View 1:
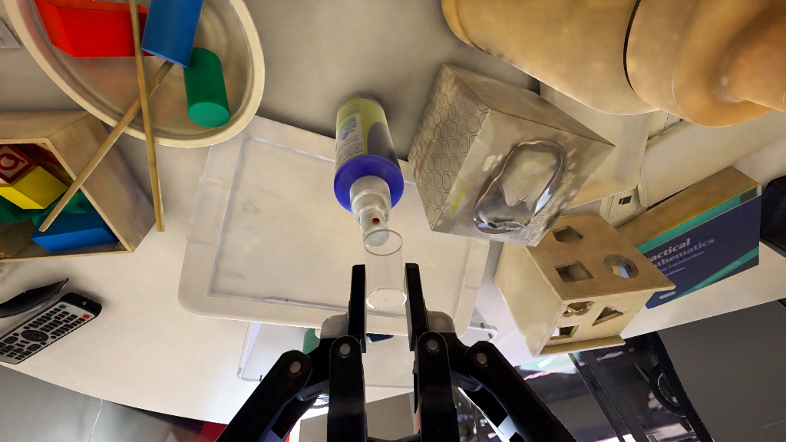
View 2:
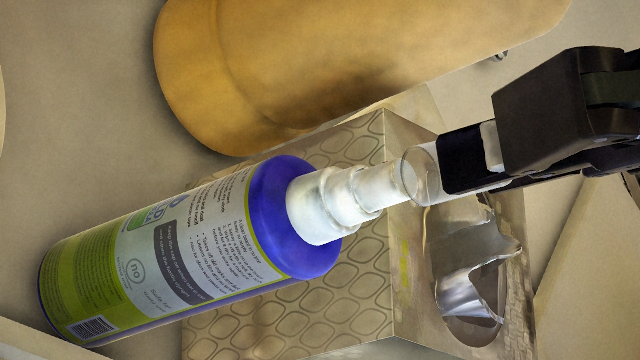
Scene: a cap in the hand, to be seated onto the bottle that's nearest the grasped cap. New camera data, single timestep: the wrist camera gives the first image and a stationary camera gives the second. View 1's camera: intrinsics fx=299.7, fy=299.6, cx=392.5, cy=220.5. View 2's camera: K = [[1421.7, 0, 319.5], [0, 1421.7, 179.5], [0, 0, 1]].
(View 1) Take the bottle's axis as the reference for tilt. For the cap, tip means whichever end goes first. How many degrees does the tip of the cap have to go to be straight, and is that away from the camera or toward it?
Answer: 5°, away from the camera
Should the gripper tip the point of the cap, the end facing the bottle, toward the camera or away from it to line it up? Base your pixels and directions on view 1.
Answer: Away from it
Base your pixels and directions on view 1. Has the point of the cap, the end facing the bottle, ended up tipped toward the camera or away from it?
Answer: Toward the camera
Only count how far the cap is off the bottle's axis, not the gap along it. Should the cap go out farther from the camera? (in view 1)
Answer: No
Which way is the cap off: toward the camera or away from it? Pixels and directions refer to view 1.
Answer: Away from the camera, 0.6 mm.
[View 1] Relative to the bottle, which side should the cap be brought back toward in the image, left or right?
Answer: Left
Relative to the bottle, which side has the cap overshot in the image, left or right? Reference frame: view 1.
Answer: Right
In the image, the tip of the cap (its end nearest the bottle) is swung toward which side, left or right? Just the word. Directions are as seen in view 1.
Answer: right
